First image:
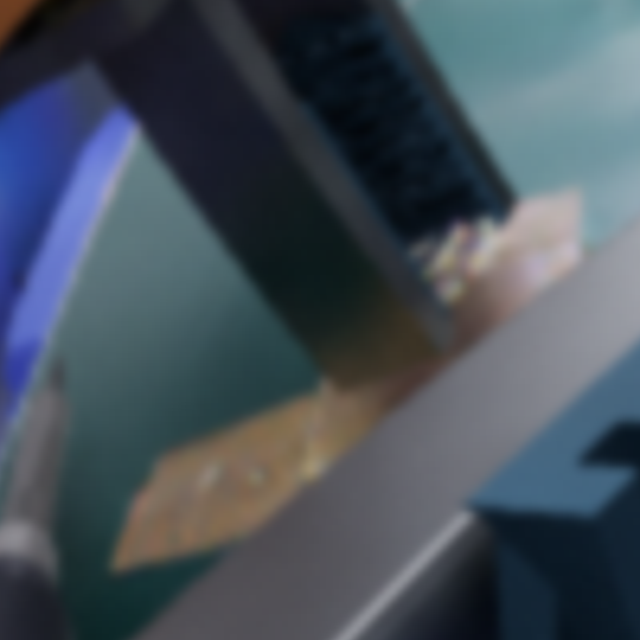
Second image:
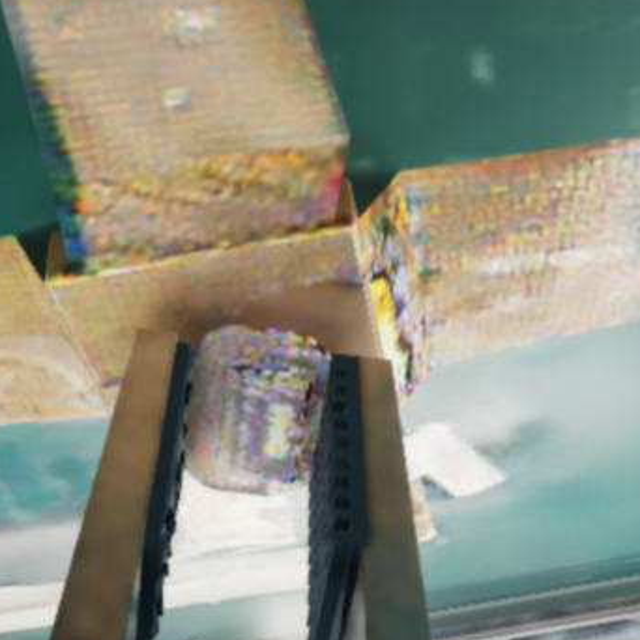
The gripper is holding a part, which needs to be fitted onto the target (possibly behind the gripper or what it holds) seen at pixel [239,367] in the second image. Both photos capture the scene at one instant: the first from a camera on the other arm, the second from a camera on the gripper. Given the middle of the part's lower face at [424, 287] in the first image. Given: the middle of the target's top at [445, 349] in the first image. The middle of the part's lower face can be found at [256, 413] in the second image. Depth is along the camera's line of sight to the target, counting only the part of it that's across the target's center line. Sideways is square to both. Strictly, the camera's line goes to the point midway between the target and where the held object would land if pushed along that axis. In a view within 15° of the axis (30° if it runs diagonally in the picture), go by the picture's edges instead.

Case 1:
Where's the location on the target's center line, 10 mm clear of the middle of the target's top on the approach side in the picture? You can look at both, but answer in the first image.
[423, 295]
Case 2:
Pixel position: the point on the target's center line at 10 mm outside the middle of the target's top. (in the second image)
[240, 415]
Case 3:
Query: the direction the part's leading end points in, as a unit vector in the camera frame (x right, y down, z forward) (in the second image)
[-0.06, -0.53, 0.84]
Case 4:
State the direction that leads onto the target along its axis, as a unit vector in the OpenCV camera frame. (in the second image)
[-0.10, -0.77, 0.63]
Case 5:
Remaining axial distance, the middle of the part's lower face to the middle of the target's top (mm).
10 mm
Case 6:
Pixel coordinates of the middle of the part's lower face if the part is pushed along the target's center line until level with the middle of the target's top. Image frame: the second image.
[254, 364]
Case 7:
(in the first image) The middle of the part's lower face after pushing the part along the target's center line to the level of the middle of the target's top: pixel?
[447, 341]
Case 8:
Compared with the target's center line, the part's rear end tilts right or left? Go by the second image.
left
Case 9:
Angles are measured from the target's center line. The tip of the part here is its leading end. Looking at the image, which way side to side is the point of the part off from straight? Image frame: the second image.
Right
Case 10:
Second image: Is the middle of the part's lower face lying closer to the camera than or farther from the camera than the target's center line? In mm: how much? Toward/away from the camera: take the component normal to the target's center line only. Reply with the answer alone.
0 mm
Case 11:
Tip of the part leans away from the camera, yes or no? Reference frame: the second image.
Yes
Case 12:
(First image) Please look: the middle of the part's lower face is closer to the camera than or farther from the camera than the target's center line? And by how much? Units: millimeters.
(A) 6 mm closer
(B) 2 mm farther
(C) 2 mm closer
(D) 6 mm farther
B
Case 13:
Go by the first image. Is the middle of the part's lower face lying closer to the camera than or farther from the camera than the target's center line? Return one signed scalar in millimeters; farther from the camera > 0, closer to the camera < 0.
2
